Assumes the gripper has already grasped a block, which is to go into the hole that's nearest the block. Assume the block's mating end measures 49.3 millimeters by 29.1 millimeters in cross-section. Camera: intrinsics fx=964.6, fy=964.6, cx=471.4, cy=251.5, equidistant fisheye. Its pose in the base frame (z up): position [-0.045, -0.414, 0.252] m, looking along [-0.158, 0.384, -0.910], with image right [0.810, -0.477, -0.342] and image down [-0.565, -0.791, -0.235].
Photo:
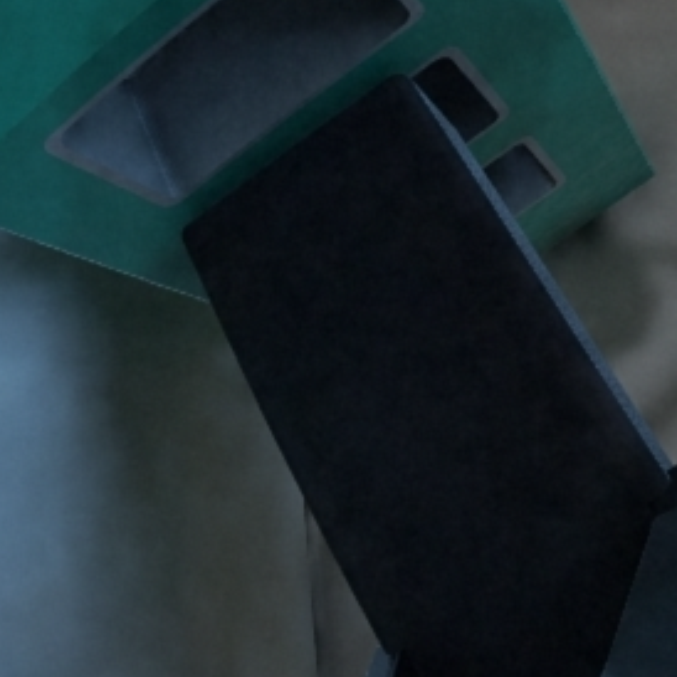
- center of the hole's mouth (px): (367, 166)
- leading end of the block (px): (318, 173)
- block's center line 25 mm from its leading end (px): (379, 283)
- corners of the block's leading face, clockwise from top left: (173, 227), (396, 62), (451, 124), (253, 266)
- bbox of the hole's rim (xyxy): [220, 52, 502, 260]
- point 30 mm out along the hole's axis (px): (440, 294)
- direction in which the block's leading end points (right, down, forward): [-0.49, -0.79, 0.38]
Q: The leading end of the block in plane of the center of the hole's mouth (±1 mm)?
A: yes
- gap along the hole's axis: 0.6 mm
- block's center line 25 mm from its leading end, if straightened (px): (377, 283)
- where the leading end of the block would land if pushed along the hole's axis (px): (316, 170)
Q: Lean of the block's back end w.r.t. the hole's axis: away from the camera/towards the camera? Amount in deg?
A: 0°
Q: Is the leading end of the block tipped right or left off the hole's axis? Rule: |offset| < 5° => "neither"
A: neither
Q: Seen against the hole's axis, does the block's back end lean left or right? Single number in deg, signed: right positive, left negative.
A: 1
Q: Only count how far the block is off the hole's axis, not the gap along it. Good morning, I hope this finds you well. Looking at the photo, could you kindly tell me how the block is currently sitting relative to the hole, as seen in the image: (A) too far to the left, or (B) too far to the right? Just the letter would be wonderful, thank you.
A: A
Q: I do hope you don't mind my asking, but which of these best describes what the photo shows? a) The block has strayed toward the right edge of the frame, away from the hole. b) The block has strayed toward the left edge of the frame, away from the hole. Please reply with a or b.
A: b
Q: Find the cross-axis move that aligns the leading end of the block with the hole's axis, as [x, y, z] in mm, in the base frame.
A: [6.4, 0.0, -9.6]
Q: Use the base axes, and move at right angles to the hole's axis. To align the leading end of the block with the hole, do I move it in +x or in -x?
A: +x
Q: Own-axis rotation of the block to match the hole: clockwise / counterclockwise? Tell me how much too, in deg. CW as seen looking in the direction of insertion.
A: 2° counterclockwise
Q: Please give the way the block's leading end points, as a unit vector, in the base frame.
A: [-0.01, 1.00, 0.01]
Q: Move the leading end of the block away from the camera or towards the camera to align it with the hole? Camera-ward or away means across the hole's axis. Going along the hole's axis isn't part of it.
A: away
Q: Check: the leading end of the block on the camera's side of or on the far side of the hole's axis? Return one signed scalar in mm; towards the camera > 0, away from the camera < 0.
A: 7.7
